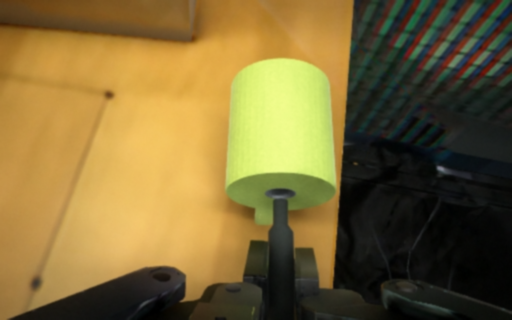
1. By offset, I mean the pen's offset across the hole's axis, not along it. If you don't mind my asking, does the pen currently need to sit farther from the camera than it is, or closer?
closer
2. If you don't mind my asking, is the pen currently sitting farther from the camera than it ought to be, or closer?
farther
